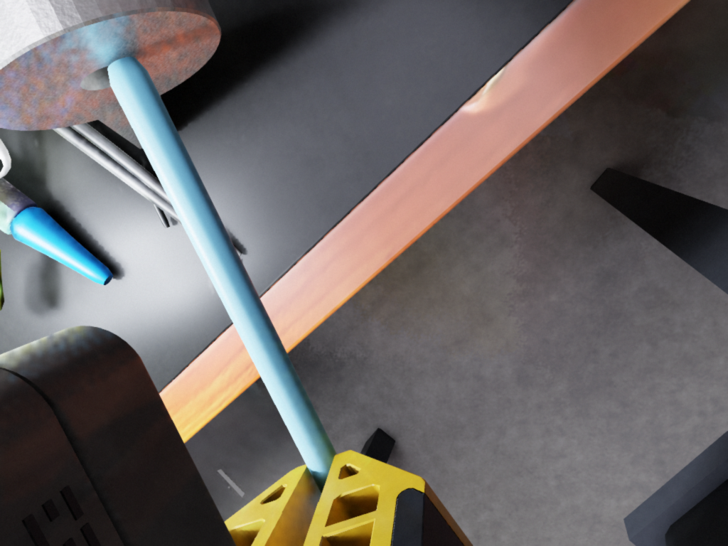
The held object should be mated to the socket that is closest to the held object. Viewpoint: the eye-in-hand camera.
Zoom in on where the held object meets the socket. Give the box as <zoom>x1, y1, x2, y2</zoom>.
<zoom>20, 0, 230, 210</zoom>
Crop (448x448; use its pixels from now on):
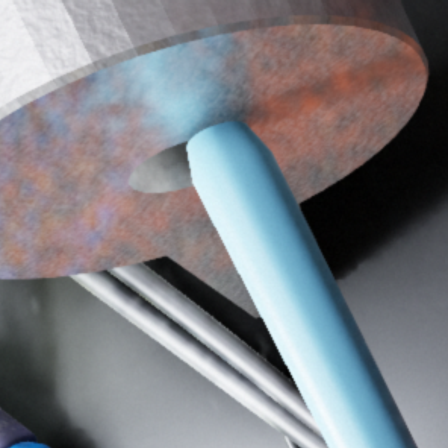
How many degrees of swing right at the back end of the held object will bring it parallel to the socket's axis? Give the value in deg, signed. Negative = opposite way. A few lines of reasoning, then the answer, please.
Leading end at [217, 137]
30 mm back along its center line: [345, 390]
If it were straight, that would be at [341, 391]
The difference has a component of 4.0 px right
At about 9.22 px/mm, that's 4.0 / 9.22 = 0.4 mm
Its back end leans asin(0.4 / 30) = 1° that way, so its leading end points left
Final answer: -1
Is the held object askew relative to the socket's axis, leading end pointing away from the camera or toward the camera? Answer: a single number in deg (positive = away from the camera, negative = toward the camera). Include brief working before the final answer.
If it were straight, the held object would be seen about 70° from end-on
It's seen about 70° from end-on
Its back end leans 70 - 70 = 0°
Final answer: 0
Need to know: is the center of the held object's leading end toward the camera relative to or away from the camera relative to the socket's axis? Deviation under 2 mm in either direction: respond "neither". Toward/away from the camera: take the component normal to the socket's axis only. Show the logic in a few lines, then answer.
Leading end at [217, 137], socket at [188, 164]
Gap along the axis ≈ 0.9 mm
Pushed straight in, it lands at [213, 129]
Its miss has a component of 24.9 px toward the camera
Scale that way ≈ 3.47 px/mm
Offset = 24.9 / 3.47 = 7.2 mm
Final answer: Toward
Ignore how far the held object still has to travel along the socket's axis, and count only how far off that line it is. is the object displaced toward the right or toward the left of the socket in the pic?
toward the right
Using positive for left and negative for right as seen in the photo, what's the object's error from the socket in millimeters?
-4.1 mm
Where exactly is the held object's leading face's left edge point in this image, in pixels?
[183, 150]
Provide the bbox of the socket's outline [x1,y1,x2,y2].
[128, 136, 246, 192]
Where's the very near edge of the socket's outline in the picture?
[177, 144]
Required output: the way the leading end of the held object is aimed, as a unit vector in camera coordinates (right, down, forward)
[-0.43, -0.90, -0.10]
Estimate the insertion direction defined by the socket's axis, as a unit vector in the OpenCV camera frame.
[-0.42, -0.90, -0.10]
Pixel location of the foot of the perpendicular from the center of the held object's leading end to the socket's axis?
[192, 172]
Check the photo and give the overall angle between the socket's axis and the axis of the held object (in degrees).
1°
